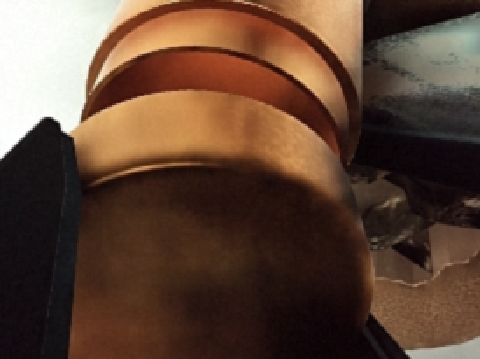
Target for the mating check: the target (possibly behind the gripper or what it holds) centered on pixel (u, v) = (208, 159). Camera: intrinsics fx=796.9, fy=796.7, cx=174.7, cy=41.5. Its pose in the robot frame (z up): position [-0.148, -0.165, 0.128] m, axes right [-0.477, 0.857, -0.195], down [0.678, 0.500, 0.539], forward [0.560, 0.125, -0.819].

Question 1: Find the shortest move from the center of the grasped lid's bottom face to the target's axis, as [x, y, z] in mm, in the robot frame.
[-0.4, 0.0, 0.0]
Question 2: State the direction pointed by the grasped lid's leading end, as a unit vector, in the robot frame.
[0.15, -0.13, -0.98]
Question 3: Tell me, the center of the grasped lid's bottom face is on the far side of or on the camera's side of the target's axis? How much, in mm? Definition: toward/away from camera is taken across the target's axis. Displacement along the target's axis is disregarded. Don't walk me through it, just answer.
0.3 mm to the far side
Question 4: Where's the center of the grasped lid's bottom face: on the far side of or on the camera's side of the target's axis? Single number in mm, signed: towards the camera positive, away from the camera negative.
-0.3
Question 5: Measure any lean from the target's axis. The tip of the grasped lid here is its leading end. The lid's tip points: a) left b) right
a
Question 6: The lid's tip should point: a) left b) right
b
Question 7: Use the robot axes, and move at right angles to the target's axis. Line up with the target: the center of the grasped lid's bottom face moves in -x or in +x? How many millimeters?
0.4 mm -x
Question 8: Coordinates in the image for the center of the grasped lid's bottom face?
(191, 226)
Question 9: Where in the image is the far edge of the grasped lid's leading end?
(166, 336)
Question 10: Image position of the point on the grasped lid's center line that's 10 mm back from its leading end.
(192, 301)
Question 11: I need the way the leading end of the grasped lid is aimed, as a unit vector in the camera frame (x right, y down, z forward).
[0.01, -0.49, 0.87]
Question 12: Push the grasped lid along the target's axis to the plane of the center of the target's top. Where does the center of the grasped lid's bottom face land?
(207, 161)
